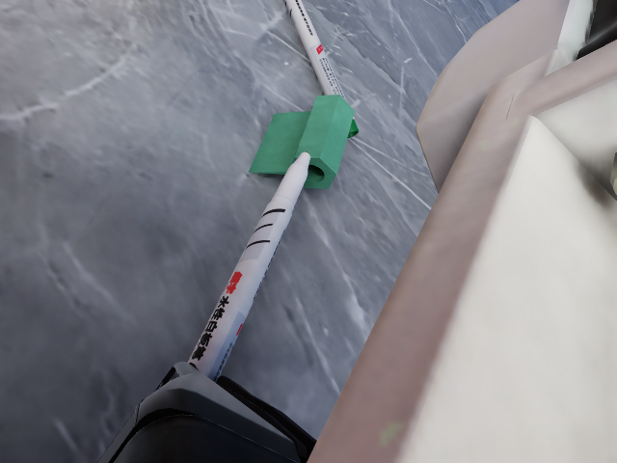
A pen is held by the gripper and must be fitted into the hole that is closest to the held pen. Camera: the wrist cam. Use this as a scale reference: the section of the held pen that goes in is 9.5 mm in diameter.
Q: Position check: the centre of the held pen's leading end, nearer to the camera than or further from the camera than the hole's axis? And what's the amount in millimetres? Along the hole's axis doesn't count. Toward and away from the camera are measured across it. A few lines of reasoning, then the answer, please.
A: Leading end at (307, 152), hole at (312, 173)
Gap along the axis ≈ 0.4 mm
Pushed straight in, it lands at (307, 151)
Its miss has a component of 19.7 px nearer to the camera
Scale that way ≈ 1.57 px/mm
Offset = 19.7 / 1.57 = 12.5 mm
So: Nearer, 12.5 mm
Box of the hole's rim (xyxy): [299, 164, 324, 182]
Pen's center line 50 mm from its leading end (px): (261, 248)
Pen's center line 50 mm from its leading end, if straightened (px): (272, 253)
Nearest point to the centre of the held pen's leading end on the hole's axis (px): (311, 174)
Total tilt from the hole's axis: 5 deg
